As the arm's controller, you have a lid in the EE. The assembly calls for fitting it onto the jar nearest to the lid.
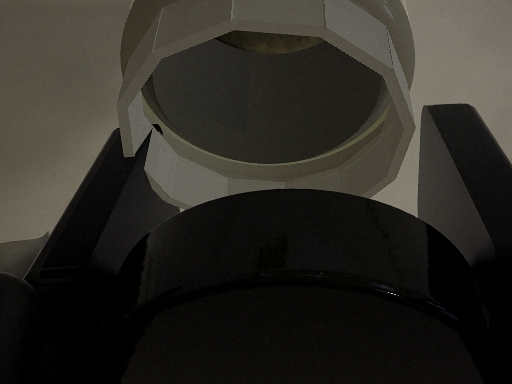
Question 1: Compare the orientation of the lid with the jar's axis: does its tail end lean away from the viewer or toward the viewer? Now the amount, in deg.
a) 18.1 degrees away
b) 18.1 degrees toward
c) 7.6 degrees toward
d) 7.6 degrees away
c
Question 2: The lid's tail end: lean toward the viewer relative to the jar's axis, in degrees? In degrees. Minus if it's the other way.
7.6
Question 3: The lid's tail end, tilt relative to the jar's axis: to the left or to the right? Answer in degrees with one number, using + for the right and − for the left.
-0.6
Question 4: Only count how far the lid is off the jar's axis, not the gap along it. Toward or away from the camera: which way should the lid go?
Toward the camera
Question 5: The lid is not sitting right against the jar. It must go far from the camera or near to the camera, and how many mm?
Near to the camera, by 11.2 mm.
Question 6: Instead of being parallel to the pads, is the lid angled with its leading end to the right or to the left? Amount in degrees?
0.4 degrees right
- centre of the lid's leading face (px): [293, 317]
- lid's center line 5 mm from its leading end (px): [293, 352]
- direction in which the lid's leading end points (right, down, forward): [0.05, -0.68, 0.73]
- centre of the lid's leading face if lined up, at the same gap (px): [259, 269]
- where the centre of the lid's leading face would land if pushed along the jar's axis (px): [292, 197]
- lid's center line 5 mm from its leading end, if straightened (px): [293, 355]
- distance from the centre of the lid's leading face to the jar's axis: 11.9 mm
